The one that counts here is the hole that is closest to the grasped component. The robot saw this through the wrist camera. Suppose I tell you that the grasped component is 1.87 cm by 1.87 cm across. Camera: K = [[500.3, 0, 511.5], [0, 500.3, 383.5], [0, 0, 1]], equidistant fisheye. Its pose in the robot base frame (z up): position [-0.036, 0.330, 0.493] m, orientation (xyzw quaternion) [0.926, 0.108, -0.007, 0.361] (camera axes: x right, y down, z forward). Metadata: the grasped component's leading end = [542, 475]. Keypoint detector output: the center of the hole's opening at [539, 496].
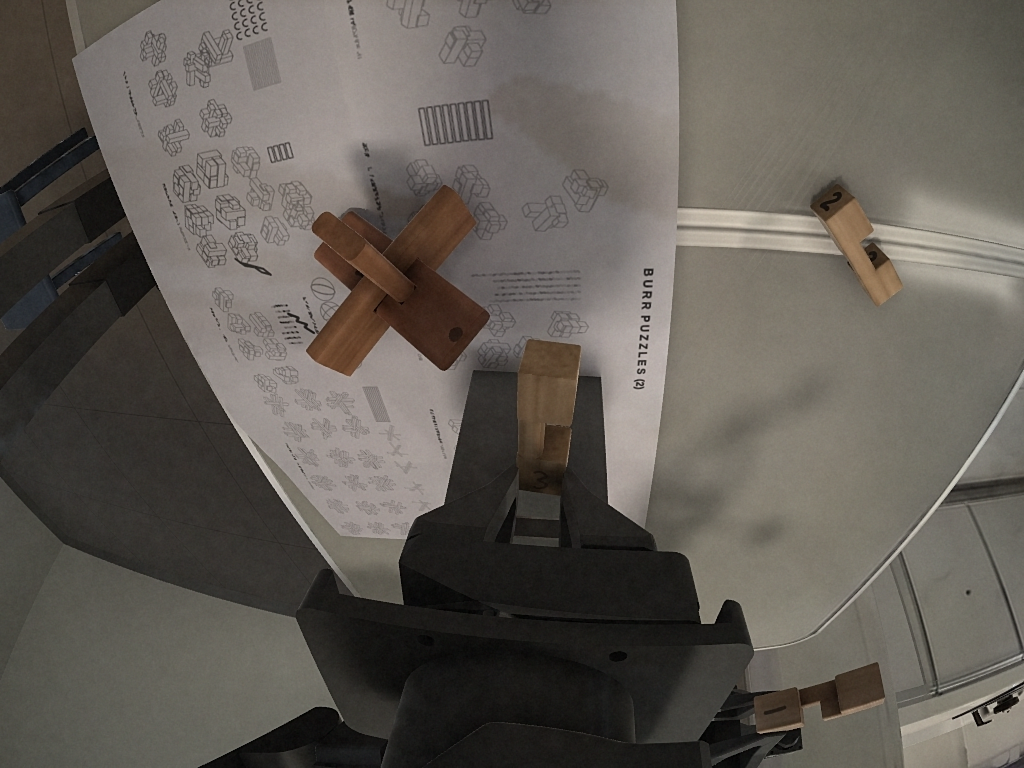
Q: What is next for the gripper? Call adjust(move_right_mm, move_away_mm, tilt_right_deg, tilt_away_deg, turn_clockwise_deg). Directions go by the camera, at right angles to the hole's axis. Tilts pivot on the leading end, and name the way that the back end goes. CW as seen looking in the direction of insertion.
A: adjust(-0.4, 0.4, 0, 0, -6)
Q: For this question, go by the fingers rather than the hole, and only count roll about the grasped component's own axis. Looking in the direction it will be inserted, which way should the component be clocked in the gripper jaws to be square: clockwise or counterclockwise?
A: Counterclockwise
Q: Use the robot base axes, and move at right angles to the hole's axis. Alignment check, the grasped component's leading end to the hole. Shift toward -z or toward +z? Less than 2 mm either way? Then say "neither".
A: neither
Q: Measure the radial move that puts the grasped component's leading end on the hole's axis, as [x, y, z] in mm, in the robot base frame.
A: [-0.4, -0.1, -0.4]
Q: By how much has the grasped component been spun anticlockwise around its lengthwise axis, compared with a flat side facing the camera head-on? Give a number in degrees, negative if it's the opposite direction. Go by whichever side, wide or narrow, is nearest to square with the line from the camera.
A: -5
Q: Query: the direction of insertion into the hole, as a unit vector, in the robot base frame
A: [0.20, -0.98, 0.00]
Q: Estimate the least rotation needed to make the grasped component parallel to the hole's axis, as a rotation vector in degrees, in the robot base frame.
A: [0, 0, 0]
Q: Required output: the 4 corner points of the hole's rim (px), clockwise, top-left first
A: [517, 475], [565, 478], [564, 518], [513, 515]
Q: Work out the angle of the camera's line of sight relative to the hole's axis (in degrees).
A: 35°
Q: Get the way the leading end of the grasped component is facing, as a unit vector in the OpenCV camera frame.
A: [0.00, 0.74, 0.67]
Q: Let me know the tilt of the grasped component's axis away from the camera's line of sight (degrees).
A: 38°
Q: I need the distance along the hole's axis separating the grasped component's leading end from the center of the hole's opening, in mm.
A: 15.1 mm
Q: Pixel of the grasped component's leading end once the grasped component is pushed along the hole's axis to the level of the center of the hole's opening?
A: [540, 496]
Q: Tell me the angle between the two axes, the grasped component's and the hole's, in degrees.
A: 0°
